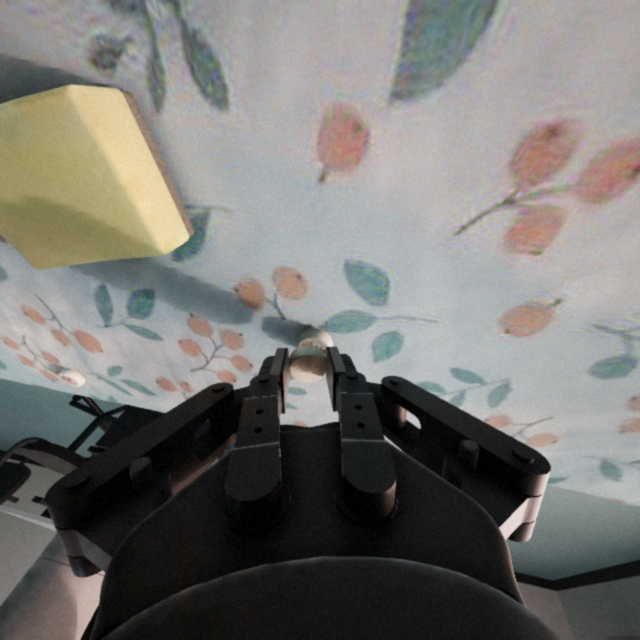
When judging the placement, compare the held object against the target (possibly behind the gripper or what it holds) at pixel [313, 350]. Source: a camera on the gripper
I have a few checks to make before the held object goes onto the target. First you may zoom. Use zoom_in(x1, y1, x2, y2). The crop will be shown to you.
zoom_in(260, 310, 360, 410)
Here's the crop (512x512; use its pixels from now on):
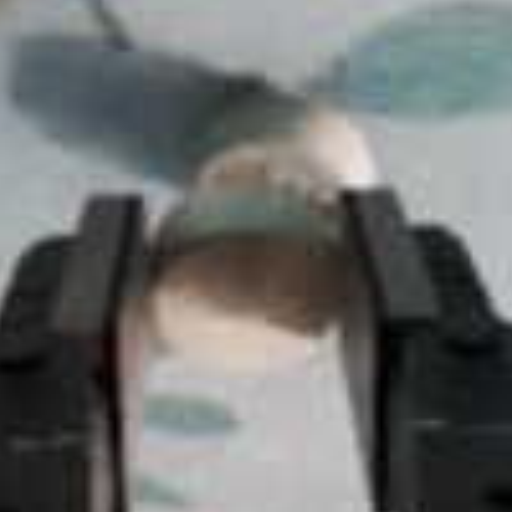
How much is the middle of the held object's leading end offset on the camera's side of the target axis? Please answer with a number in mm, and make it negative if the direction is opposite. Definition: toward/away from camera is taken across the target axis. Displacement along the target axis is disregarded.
+1.3
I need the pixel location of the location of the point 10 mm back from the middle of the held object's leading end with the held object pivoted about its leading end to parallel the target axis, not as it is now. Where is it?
[224, 311]
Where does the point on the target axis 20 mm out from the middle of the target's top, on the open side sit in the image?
[239, 321]
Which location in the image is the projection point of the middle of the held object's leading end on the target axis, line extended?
[256, 262]
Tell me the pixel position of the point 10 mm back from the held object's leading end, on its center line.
[244, 304]
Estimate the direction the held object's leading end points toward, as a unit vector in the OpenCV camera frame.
[-0.06, -0.52, 0.85]
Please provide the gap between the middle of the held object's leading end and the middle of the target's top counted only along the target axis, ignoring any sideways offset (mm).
10.3 mm
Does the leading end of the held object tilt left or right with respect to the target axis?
Left
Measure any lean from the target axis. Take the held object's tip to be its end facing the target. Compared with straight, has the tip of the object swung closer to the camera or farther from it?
farther
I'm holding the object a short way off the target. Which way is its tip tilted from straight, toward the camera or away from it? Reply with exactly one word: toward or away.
away
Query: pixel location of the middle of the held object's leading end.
[242, 251]
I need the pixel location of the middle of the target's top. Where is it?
[273, 205]
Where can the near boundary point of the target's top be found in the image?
[292, 144]
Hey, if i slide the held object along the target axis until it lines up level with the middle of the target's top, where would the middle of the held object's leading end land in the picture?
[260, 194]
